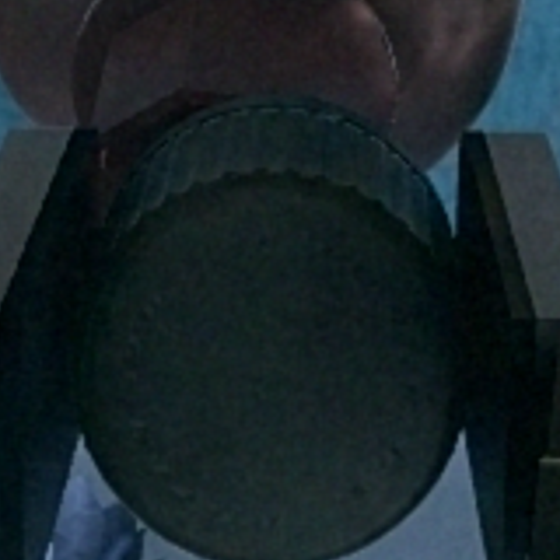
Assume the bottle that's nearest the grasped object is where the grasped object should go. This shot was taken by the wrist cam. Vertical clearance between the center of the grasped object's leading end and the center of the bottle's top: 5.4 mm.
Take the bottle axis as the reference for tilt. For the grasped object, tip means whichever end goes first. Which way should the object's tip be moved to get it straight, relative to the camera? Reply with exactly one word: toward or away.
toward
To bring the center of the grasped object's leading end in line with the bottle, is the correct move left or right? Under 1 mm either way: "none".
left
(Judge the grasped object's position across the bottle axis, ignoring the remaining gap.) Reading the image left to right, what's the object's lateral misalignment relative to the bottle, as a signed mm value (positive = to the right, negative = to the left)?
+6 mm
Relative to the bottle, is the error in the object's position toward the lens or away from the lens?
Away from the lens
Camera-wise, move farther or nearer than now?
Nearer
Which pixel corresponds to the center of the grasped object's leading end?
(278, 277)
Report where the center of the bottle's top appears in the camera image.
(217, 212)
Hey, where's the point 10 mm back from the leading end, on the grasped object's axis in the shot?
(275, 326)
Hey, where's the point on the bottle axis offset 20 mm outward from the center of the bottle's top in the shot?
(197, 382)
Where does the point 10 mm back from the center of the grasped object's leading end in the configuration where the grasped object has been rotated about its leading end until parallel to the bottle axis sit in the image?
(273, 363)
